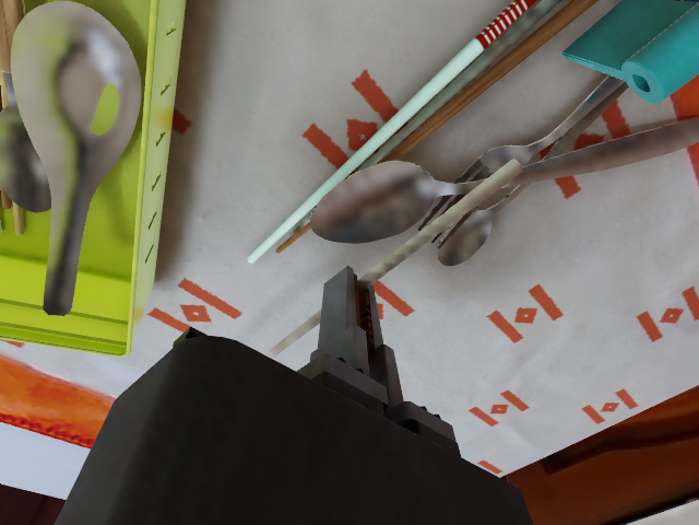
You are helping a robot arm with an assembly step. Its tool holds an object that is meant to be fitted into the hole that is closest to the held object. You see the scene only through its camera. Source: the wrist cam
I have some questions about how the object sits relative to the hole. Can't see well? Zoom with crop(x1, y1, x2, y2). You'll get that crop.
crop(409, 10, 699, 300)
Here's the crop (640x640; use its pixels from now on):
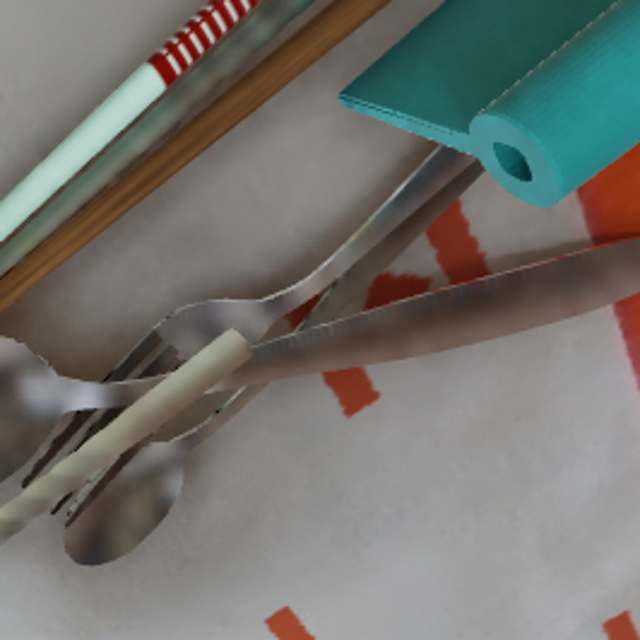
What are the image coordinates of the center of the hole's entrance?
(512, 161)
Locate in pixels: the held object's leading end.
(244, 340)
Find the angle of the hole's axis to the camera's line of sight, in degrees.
69.8°
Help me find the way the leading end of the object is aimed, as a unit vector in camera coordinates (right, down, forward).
[0.72, -0.58, -0.37]
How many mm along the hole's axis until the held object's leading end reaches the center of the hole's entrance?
45 mm
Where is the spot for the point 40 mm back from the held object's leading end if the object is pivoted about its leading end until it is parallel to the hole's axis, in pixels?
(54, 489)
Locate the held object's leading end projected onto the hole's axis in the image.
(255, 360)
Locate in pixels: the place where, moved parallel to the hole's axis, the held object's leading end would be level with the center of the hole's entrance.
(512, 129)
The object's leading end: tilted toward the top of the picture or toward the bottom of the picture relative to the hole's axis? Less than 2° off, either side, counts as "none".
none
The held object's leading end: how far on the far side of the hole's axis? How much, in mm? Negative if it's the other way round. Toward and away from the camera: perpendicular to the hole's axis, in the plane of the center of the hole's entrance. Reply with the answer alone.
-7
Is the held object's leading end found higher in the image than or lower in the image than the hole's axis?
Higher
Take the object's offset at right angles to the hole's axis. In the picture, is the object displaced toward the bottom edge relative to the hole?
No
